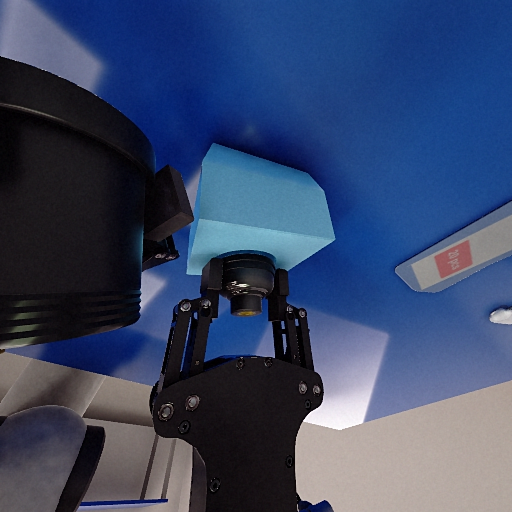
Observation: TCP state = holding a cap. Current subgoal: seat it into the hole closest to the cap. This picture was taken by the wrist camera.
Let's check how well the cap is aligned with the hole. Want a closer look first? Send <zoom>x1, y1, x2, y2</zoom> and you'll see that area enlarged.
<zoom>190, 230, 300, 340</zoom>
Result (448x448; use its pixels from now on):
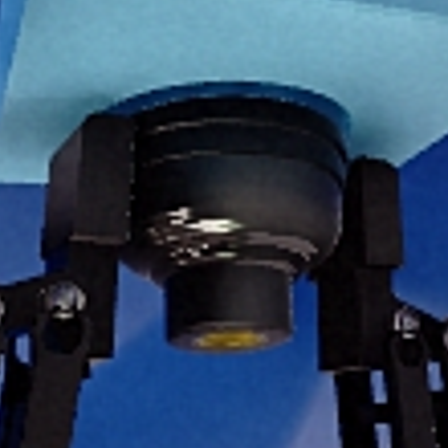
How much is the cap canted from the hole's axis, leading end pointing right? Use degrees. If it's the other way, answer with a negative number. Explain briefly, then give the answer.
Leading end at (223, 151)
30 mm back along its center line: (229, 332)
If it were straight, that would be at (230, 335)
The difference has a component of 0.4 px left
At about 6.6 px/mm, that's 0.4 / 6.6 = 0.1 mm
Its tail end leans asin(0.1 / 30) = 0° that way
So: 0
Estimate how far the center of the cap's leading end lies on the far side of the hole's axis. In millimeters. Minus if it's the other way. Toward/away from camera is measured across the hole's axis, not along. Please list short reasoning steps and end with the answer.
Leading end at (223, 151), hole at (221, 136)
Gap along the axis ≈ 1.7 mm
Pushed straight in, it lands at (222, 142)
Its miss has a component of 6.0 px away from the camera
Scale that way ≈ 2.14 px/mm
Offset = 6.0 / 2.14 = 2.8 mm
So: 2.8
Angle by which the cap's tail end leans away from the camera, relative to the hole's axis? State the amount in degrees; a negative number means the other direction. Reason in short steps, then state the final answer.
If it were straight, the cap would be seen about 70° from end-on
It's seen about 65° from end-on
Its tail end leans 70 - 65 = 5° towards the camera, so its leading end points away from the camera
So: -5
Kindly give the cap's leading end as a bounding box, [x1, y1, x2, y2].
[97, 92, 346, 197]
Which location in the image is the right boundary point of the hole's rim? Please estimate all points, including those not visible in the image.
(352, 130)
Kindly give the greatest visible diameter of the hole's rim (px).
265 px
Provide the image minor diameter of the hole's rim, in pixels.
96 px
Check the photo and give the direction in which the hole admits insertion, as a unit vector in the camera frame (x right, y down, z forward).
[-0.06, -0.92, 0.39]
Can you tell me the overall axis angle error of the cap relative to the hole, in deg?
5 degrees
